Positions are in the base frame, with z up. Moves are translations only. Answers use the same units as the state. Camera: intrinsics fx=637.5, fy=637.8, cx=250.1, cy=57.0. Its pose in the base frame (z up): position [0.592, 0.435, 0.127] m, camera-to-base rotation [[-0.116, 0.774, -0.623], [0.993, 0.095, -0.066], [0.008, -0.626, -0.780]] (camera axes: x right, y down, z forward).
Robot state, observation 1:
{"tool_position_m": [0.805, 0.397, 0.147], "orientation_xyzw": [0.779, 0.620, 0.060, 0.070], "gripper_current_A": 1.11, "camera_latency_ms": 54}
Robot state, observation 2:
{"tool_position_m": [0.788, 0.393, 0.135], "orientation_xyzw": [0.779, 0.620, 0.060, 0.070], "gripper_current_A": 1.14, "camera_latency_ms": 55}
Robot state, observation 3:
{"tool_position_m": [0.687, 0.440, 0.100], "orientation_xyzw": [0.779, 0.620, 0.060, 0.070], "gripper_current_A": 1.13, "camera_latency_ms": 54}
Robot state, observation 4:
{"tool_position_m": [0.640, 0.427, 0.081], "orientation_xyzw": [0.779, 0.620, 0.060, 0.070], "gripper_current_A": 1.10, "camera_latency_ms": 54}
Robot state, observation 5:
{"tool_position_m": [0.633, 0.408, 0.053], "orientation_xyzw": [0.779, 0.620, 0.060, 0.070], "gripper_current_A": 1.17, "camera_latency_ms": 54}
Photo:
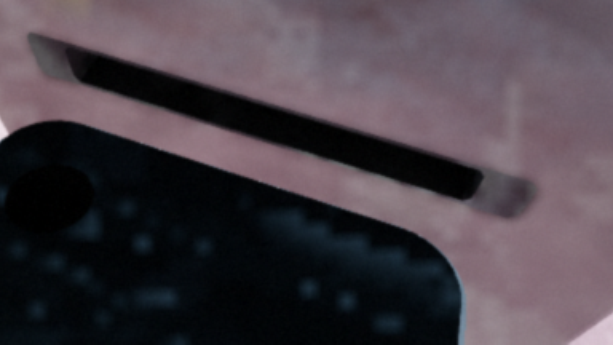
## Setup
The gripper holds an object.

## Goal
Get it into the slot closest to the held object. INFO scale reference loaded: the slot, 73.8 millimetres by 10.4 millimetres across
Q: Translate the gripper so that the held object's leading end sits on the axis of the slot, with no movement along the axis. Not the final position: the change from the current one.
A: [0.000, 0.000, -0.002]

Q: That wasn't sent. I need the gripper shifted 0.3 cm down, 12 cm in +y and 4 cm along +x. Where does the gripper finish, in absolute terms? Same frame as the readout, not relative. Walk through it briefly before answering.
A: Now at [0.633, 0.408, 0.053]
Move by [0.040, 0.120, -0.003]
x: 0.633 + 0.040 = 0.673
y: 0.408 + 0.120 = 0.528
z: 0.053 - 0.003 = 0.050
So: [0.673, 0.528, 0.050]

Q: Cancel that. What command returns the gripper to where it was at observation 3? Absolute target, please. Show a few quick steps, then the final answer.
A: Now at [0.633, 0.408, 0.053]
Move by [0.054, 0.032, 0.047]
x: 0.633 + 0.054 = 0.687
y: 0.408 + 0.032 = 0.440
z: 0.053 + 0.047 = 0.100
So: [0.687, 0.440, 0.100]
